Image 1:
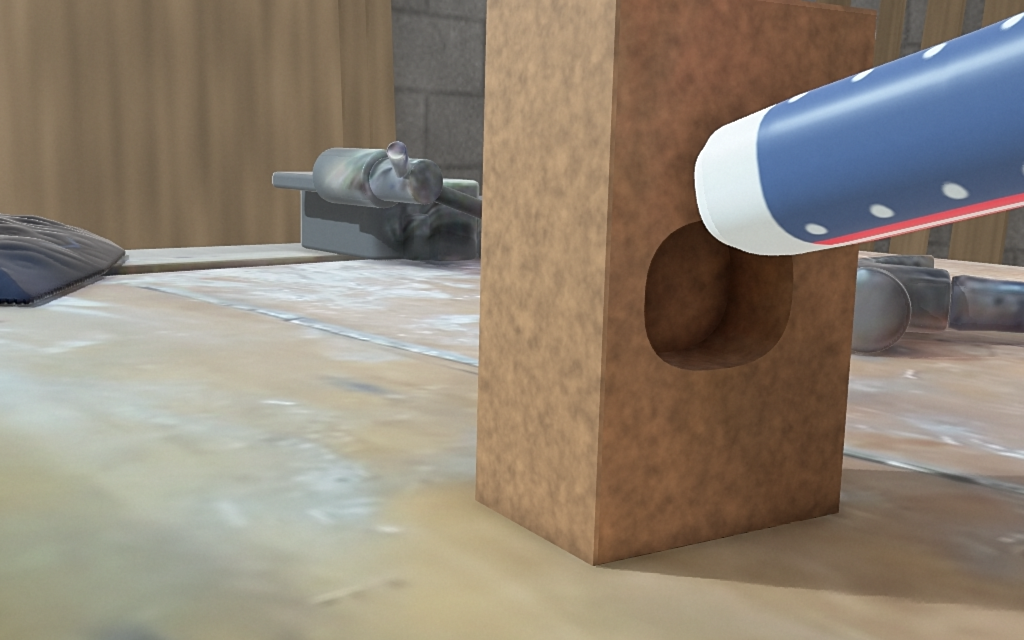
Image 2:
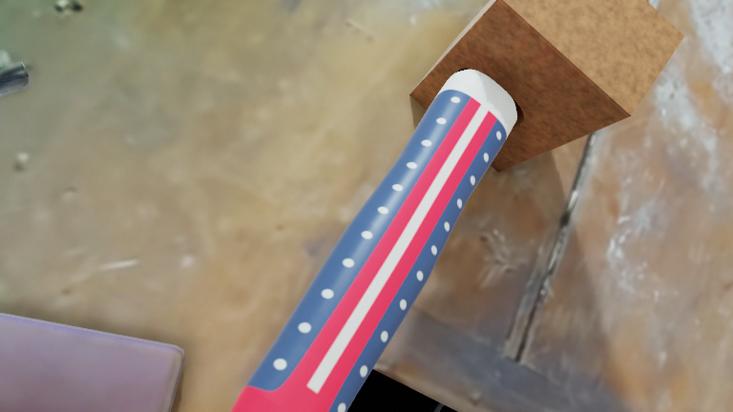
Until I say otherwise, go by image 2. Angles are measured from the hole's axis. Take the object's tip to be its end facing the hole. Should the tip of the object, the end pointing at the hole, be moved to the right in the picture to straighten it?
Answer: Yes
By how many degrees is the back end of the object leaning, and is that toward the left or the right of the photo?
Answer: 4°, toward the right.
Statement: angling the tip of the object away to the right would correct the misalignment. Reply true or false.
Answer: true
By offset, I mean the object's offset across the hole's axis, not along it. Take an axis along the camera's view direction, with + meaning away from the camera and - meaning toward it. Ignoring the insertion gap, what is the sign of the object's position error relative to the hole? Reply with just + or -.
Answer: -
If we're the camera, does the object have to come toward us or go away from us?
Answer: away from us
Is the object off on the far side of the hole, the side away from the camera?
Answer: No
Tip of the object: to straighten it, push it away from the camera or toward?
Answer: Toward
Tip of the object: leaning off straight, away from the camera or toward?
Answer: Away
